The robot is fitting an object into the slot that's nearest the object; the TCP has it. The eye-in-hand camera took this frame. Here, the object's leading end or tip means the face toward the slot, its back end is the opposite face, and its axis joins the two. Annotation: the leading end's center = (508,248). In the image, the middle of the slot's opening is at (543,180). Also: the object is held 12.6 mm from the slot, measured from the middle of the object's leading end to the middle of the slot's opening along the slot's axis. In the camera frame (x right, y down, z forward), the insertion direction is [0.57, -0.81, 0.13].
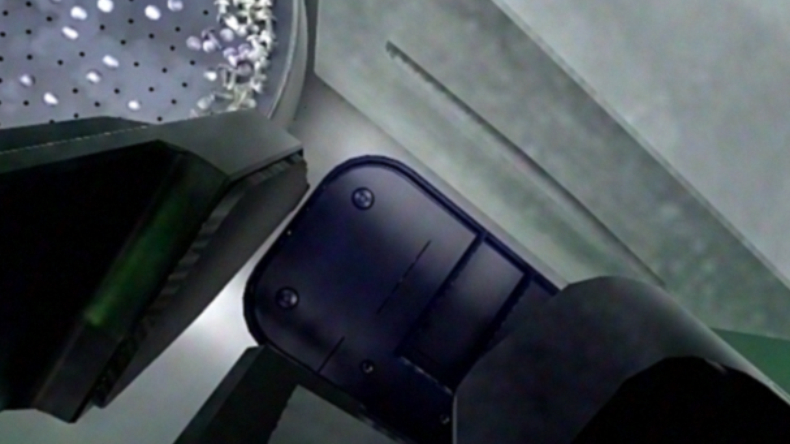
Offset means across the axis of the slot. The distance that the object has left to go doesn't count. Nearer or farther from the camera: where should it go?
nearer
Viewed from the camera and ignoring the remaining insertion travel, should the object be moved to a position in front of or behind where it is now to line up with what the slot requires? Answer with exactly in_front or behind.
in_front
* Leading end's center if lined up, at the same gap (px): (504,234)
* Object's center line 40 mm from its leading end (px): (386,424)
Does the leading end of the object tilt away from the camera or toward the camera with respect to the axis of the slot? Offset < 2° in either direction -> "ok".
ok
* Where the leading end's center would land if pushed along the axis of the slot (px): (545,196)
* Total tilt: 1°
